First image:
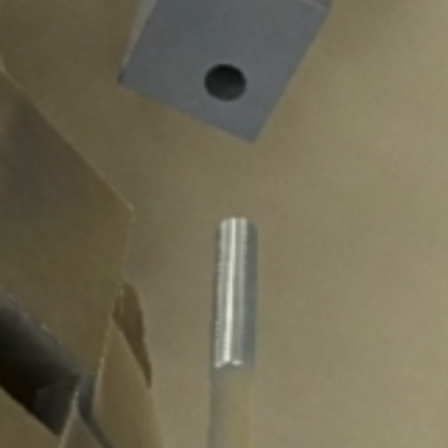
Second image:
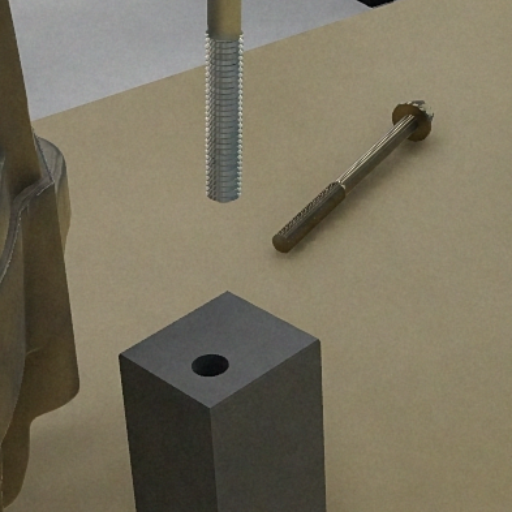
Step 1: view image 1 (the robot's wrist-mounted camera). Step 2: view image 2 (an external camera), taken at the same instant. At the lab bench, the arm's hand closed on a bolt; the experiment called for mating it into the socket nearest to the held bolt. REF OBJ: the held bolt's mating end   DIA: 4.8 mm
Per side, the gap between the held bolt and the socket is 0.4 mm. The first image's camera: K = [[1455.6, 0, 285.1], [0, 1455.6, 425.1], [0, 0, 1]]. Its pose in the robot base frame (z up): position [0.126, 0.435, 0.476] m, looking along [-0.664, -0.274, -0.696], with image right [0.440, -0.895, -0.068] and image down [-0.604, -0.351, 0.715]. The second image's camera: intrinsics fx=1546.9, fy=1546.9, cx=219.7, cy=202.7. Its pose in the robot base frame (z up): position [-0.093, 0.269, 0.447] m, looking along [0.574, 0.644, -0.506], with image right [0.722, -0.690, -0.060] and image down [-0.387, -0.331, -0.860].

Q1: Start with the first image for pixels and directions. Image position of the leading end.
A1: (237, 230)

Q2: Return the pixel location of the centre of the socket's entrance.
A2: (225, 82)

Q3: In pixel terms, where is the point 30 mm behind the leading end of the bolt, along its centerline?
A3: (230, 417)

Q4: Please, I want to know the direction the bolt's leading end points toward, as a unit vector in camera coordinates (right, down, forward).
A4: [0.00, -0.72, 0.69]

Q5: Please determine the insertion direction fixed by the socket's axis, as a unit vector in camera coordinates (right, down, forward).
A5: [0.07, -0.72, 0.70]

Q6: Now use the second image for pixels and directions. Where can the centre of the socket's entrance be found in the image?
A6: (210, 365)

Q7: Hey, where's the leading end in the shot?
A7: (223, 196)

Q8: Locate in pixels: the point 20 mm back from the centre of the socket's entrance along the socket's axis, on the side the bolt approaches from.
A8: (201, 248)

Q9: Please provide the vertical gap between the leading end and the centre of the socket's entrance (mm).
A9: 29.3 mm

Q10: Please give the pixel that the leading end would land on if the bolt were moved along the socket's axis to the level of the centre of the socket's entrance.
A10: (235, 373)

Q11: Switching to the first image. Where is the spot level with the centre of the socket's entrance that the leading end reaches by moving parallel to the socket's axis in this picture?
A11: (257, 89)

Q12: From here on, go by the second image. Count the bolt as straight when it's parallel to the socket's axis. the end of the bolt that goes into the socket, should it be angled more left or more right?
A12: right

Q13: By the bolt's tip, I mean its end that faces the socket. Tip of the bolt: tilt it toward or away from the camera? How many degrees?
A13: Toward, 2°

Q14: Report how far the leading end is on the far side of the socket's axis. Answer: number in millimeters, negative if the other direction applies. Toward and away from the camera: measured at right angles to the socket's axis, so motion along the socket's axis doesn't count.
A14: -2.4

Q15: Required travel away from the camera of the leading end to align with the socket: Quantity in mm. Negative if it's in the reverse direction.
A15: 2.4

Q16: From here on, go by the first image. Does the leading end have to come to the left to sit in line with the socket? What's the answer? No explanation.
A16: Yes
